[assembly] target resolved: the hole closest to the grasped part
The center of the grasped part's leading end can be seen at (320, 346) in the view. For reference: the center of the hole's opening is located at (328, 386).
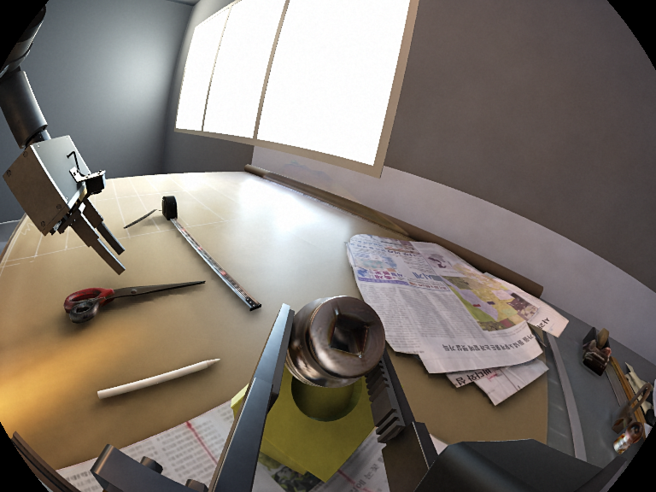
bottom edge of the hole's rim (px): (328, 421)
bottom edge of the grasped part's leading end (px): (320, 386)
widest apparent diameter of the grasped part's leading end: 79 px
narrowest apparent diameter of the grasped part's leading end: 75 px
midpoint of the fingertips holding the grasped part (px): (330, 335)
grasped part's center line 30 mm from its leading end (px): (342, 338)
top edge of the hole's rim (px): (328, 350)
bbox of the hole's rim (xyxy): [291, 350, 362, 421]
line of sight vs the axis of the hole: 20.1 degrees
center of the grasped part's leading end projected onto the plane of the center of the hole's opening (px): (310, 349)
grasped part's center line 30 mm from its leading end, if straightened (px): (341, 341)
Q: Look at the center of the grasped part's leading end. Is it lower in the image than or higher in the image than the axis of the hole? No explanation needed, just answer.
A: higher
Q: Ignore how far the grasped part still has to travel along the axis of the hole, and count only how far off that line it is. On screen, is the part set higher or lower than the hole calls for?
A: higher
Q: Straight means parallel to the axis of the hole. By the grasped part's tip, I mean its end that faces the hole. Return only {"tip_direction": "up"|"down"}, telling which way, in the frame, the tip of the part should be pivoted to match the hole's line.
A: {"tip_direction": "up"}
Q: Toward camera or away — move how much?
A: 11.6 mm away from the camera.
